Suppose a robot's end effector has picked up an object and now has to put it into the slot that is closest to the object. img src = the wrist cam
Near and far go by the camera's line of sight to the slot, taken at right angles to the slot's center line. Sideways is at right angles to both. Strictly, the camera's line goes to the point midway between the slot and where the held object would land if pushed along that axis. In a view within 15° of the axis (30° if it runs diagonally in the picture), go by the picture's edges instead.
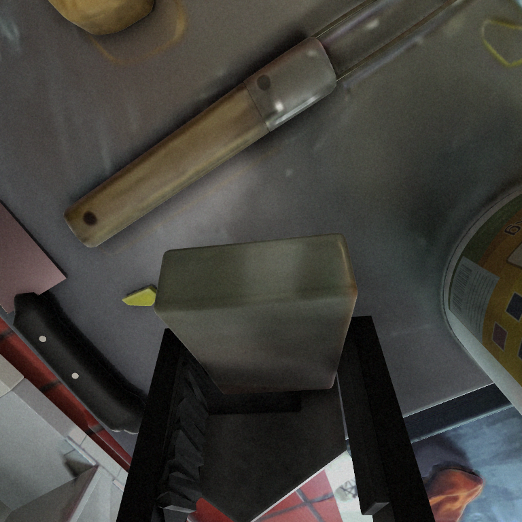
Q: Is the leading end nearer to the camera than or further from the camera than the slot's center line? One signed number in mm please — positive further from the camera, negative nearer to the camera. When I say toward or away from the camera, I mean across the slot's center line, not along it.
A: 2
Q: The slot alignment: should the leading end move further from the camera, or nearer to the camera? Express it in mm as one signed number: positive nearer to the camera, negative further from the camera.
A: 2
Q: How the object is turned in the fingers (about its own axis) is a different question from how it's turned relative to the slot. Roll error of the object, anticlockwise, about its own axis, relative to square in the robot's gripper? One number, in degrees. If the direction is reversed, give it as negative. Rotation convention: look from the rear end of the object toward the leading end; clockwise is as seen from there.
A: 0
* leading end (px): (275, 371)
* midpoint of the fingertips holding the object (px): (269, 346)
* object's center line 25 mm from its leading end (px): (270, 352)
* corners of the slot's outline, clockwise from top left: (192, 371), (298, 366), (302, 411), (187, 415)
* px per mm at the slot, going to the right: 2.4
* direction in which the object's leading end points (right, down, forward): [0.11, 0.56, 0.82]
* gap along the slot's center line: 1 mm
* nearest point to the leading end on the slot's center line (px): (243, 389)
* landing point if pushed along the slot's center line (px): (275, 372)
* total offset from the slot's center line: 16 mm
